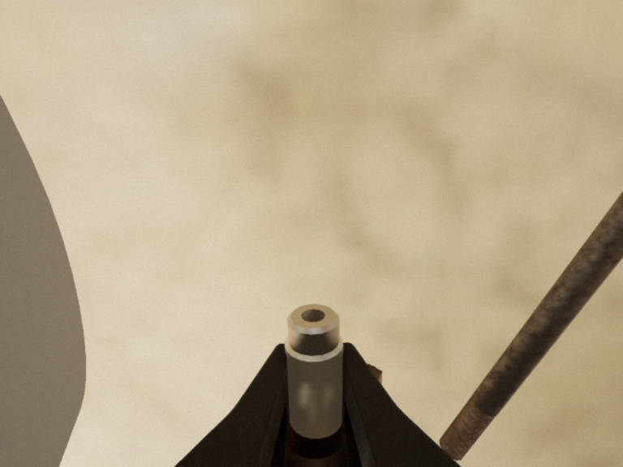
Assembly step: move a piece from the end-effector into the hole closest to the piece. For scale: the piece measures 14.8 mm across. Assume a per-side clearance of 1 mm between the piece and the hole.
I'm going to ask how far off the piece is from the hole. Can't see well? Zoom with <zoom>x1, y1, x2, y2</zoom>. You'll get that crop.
<zoom>180, 207, 440, 467</zoom>
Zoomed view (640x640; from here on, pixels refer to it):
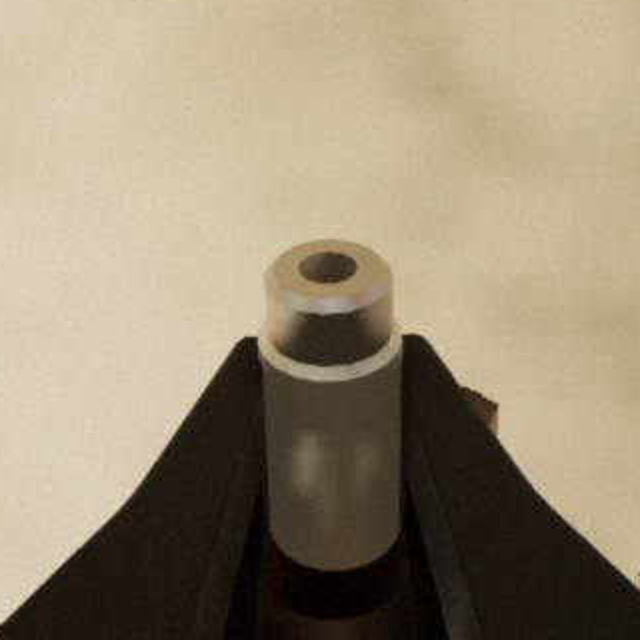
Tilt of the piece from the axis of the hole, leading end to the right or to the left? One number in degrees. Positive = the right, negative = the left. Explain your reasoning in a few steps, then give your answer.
Leading end at [335, 528]
30 mm back along its center line: [328, 301]
If it were straight, that would be at [333, 301]
The difference has a component of 4.1 px to the left
At about 9.82 px/mm, that's 4.1 / 9.82 = 0.4 mm
Its back end leans asin(0.4 / 30) = 1° that way, so its leading end points to the right
So: 1
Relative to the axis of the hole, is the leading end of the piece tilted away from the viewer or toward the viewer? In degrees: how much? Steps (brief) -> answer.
If it were straight, the piece would be seen about 44° from end-on
It's seen about 44° from end-on
Its back end leans 44 - 44 = 0°
So: 0°
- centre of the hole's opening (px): [332, 552]
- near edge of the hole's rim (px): [333, 620]
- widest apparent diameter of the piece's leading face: 124 px
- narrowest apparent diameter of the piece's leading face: 99 px
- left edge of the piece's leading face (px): [273, 530]
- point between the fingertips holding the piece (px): [332, 377]
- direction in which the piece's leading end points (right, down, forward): [0.03, 0.94, 0.34]
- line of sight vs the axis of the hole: 43°
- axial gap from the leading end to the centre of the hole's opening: 1.2 mm
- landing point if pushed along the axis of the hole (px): [335, 537]
